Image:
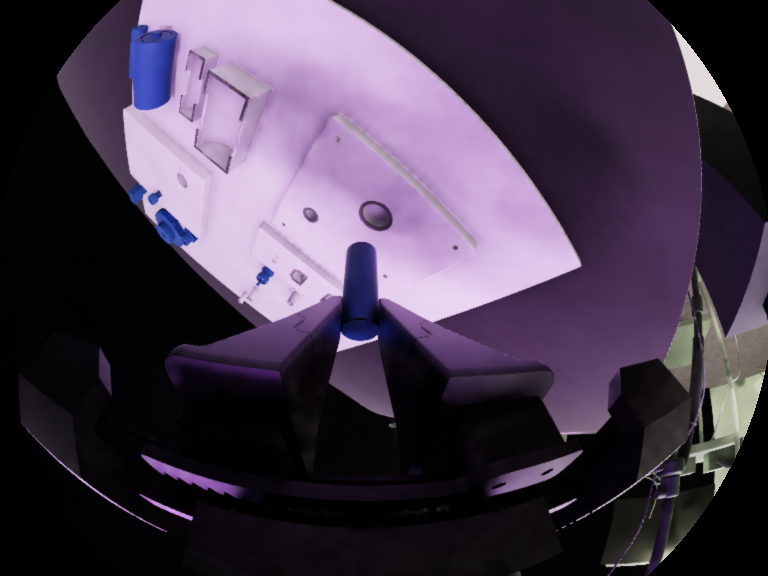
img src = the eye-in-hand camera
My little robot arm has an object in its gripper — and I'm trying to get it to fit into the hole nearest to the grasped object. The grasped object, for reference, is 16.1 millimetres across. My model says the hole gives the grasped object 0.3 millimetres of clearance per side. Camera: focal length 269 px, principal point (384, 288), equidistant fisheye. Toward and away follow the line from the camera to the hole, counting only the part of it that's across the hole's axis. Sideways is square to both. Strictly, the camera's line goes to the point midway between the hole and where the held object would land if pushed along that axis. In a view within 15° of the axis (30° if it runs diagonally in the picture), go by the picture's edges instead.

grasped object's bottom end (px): (361, 253)
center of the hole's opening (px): (375, 216)
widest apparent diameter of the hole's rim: 28 px
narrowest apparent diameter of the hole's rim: 21 px
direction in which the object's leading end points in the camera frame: [-0.04, -0.72, 0.69]
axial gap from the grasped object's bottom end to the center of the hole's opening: 29.4 mm
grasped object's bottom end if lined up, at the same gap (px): (354, 247)
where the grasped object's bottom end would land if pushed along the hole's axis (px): (381, 221)
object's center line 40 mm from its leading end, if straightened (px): (326, 312)
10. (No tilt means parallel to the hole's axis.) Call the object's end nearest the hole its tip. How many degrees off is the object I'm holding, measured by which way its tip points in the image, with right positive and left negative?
-18°
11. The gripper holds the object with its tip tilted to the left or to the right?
The tip is tilted to the left.
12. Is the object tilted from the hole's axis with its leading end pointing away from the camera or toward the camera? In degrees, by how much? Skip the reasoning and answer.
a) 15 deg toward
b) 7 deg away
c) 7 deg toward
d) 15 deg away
d
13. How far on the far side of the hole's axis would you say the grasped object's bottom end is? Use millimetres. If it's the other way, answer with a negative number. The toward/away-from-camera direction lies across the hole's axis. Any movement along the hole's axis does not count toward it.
1.1
